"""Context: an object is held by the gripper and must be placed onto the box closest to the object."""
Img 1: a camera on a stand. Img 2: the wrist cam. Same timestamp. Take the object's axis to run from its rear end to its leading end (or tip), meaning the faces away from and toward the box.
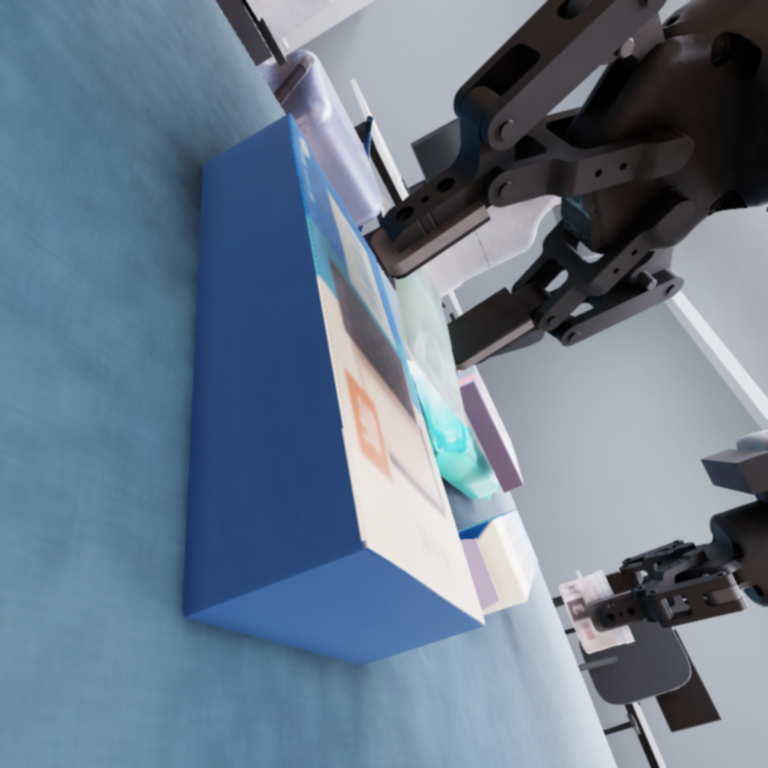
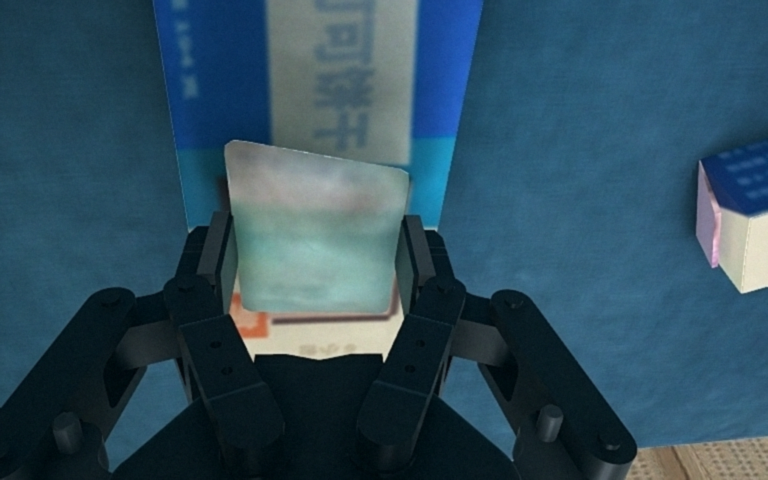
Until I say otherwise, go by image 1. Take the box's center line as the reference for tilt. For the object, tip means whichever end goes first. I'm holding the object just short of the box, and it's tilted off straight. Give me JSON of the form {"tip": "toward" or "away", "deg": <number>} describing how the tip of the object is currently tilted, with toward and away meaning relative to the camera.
{"tip": "away", "deg": 7}
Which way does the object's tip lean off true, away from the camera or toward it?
Away
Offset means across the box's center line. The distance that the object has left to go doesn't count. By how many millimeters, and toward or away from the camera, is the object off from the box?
1 mm toward the camera.
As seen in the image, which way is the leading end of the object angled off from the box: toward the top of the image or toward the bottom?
top
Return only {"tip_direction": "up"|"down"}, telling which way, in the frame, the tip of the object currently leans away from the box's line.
{"tip_direction": "up"}
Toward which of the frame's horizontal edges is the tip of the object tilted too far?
Toward the top edge
